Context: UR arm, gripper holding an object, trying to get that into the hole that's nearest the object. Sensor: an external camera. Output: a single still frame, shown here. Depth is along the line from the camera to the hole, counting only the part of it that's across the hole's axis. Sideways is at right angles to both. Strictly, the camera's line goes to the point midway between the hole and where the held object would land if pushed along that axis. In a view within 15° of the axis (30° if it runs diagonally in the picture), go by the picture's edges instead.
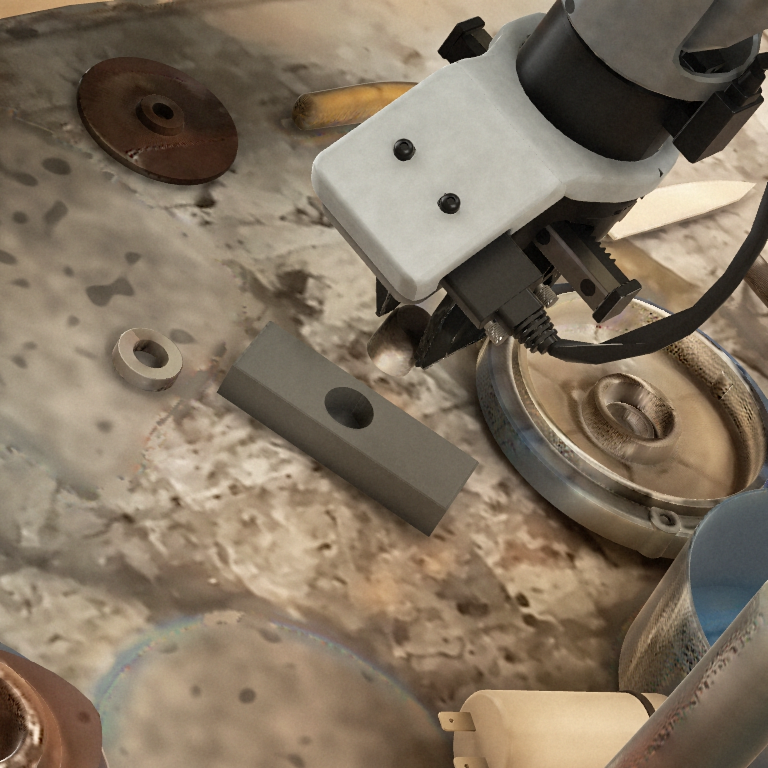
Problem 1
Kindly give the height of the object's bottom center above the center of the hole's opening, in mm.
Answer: 34.9 mm

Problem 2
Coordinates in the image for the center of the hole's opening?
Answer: (349, 407)

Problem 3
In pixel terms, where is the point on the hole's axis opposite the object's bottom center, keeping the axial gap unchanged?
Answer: (393, 336)

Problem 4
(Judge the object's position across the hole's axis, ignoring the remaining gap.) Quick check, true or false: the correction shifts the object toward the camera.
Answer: False

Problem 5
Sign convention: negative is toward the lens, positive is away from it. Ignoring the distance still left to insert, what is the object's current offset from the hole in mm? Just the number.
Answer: -9.3

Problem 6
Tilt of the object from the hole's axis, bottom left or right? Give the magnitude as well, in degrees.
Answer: left, 6°

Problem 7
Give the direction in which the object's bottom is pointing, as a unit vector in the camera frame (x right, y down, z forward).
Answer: [-0.50, 0.60, 0.62]

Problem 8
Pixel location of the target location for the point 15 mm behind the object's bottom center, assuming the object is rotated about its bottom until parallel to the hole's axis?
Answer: (409, 323)

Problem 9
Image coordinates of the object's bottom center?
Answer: (389, 355)

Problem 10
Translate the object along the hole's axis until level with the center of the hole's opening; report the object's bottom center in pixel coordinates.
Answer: (345, 426)

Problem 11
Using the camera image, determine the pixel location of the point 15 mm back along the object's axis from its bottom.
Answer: (414, 326)

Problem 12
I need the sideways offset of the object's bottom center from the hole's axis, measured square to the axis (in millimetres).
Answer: 9.5 mm
